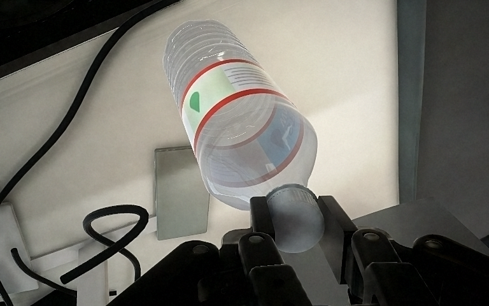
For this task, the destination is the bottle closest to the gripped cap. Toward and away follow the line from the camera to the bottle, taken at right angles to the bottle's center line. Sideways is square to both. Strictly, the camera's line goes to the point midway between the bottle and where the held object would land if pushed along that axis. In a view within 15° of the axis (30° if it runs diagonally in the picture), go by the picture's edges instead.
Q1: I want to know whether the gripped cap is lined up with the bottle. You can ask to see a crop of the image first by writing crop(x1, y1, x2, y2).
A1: crop(240, 130, 340, 230)
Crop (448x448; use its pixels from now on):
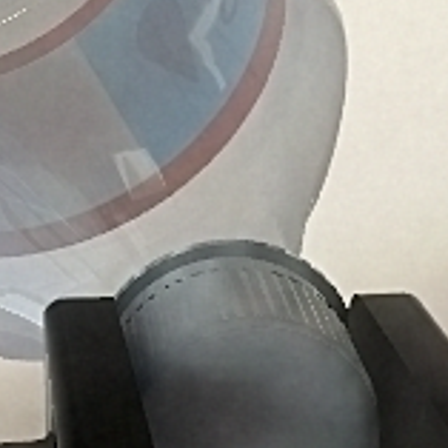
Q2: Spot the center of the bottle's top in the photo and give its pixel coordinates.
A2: (199, 320)
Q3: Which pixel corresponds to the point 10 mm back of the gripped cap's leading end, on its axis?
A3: (238, 407)
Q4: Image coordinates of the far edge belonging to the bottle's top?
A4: (233, 379)
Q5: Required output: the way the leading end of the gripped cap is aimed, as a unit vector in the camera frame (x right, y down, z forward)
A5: [-0.04, -0.36, 0.93]
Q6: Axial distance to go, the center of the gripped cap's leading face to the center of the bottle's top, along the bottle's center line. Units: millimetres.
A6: 5.7 mm
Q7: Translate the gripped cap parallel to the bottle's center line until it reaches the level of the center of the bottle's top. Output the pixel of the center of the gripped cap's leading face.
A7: (200, 319)
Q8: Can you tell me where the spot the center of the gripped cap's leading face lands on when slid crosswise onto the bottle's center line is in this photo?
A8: (221, 358)
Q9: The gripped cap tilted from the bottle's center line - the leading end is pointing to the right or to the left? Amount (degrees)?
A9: 6° right
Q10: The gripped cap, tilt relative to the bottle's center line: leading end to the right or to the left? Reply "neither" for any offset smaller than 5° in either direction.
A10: Right
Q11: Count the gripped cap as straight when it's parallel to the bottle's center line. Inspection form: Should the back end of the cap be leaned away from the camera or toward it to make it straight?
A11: The back end should be leaned 22° away from the camera.
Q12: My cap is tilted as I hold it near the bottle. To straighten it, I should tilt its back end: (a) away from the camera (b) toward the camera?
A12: a
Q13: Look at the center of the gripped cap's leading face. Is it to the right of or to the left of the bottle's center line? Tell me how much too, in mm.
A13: 0.1 mm right
